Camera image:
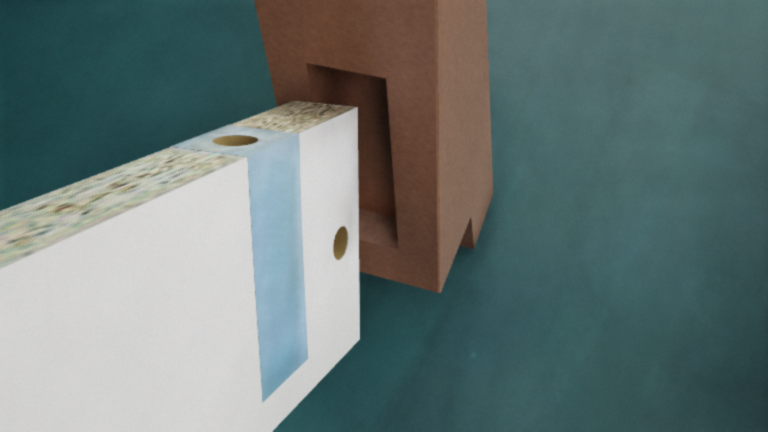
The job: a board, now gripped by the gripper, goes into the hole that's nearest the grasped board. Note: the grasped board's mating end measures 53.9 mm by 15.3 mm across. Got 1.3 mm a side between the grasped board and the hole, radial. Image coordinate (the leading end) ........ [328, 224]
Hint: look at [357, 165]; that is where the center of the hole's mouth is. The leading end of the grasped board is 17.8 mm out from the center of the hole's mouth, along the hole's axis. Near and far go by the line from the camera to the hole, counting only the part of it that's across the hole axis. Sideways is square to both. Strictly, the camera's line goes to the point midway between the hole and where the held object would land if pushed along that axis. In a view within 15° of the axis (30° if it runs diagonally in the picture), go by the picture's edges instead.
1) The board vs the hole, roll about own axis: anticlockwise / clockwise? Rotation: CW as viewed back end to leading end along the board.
anticlockwise

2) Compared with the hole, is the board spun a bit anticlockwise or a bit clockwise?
anticlockwise

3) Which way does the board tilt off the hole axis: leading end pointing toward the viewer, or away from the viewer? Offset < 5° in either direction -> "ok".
away

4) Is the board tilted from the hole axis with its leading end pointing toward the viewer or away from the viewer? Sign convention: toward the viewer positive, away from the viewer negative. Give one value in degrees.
-25

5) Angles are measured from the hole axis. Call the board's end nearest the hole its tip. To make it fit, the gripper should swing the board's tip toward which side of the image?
Left

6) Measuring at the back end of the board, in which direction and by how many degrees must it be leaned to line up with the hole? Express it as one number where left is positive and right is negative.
-15°

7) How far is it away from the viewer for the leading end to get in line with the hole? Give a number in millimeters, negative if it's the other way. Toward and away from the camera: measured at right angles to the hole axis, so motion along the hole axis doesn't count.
-0.8

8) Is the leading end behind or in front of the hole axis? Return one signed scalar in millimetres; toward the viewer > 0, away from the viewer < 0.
-0.8

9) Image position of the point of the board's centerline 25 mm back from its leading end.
[269, 265]

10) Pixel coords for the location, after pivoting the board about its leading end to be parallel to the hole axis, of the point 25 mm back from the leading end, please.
[279, 313]

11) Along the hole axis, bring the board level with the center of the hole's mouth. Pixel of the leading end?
[358, 168]
